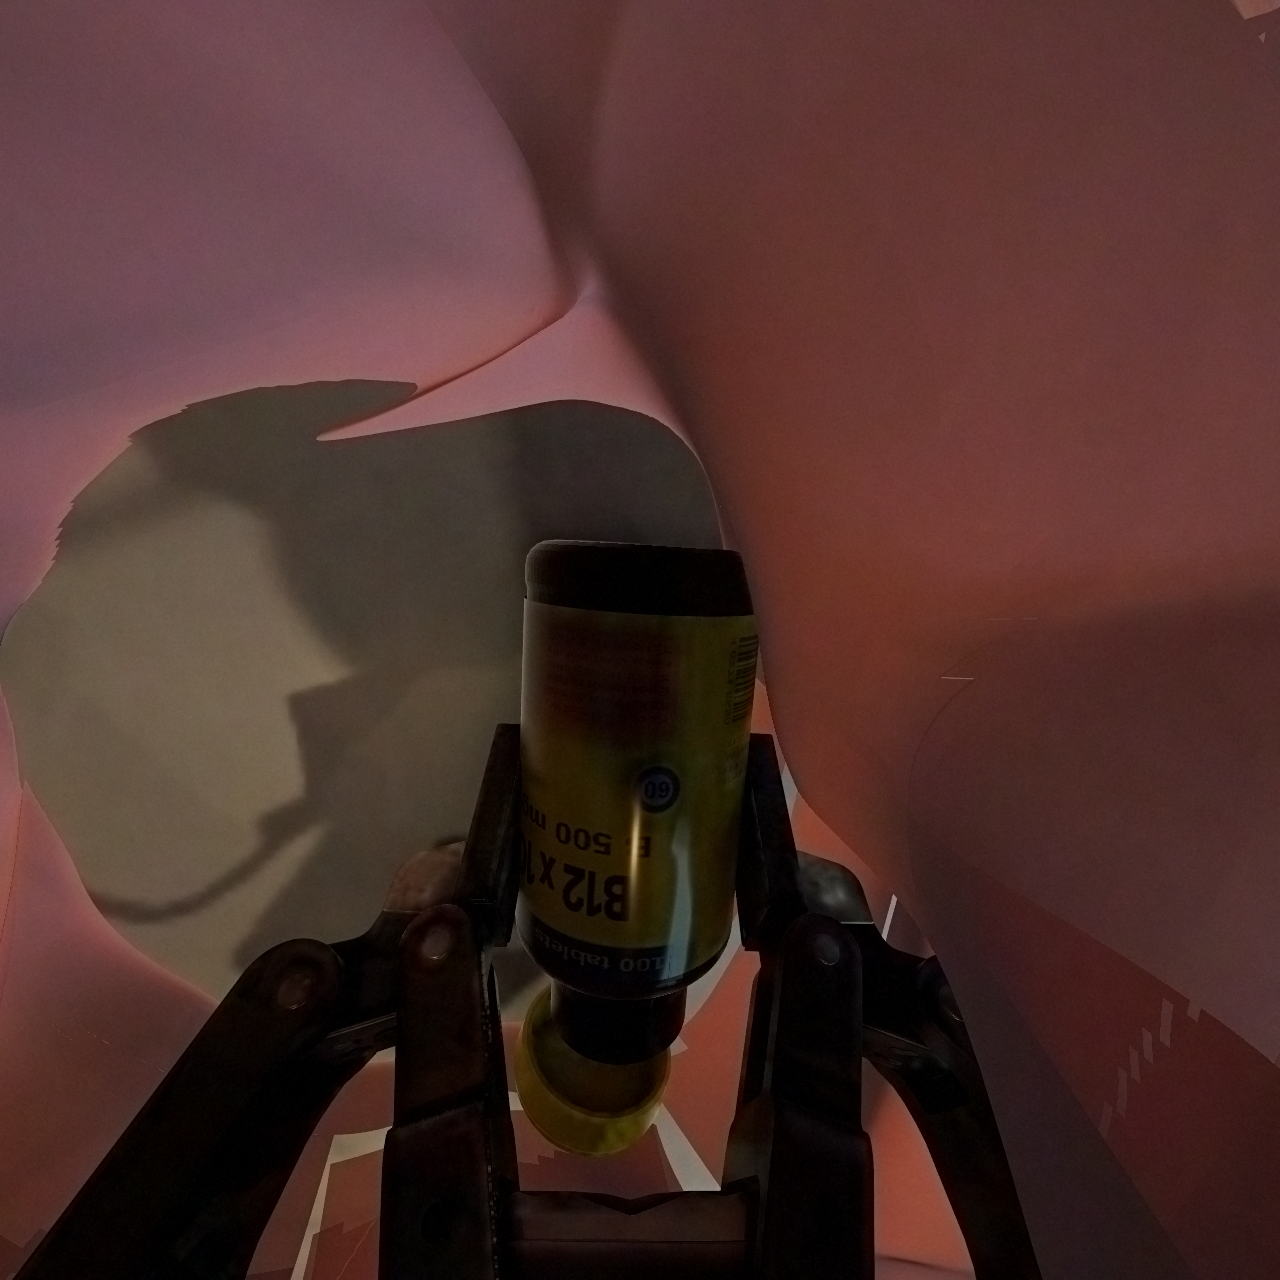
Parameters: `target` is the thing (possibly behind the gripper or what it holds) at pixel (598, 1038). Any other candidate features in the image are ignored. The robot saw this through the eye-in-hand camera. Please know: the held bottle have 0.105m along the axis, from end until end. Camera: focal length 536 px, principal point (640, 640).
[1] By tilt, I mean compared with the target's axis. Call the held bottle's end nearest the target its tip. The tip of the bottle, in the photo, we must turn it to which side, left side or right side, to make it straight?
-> left
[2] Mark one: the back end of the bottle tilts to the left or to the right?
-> left
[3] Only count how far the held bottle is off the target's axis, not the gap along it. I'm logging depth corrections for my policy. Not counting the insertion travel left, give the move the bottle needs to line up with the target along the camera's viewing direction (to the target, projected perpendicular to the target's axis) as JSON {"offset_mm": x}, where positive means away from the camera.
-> {"offset_mm": 10}
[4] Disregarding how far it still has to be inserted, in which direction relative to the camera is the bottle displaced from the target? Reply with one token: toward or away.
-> toward
